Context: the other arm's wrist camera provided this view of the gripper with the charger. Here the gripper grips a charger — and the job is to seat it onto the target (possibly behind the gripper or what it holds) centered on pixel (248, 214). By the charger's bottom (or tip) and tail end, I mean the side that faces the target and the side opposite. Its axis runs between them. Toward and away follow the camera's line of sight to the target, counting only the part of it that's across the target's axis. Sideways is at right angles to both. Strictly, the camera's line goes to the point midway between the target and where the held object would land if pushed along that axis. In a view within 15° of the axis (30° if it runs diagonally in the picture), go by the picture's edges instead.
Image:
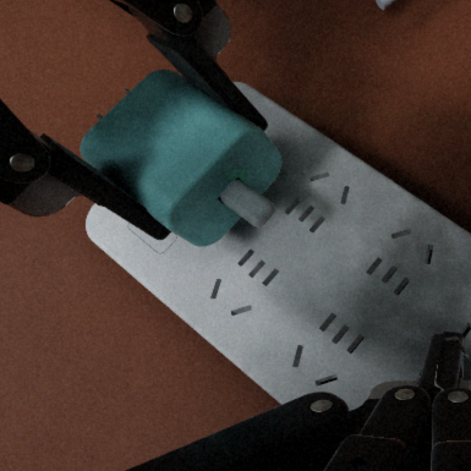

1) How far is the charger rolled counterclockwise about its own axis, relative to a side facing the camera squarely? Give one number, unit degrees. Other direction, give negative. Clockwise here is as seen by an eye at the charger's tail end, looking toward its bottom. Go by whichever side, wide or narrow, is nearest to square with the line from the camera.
5

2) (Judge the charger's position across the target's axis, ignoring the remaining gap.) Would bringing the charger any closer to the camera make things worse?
No

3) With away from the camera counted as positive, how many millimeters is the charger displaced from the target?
13.9 mm
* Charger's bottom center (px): [209, 178]
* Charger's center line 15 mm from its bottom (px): [185, 157]
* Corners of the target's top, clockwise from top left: [70, 223], [228, 70], [432, 205], [274, 399]
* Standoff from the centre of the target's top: 11.8 mm
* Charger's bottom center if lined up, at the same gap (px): [233, 200]
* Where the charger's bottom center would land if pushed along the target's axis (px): [225, 193]
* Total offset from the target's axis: 13.9 mm
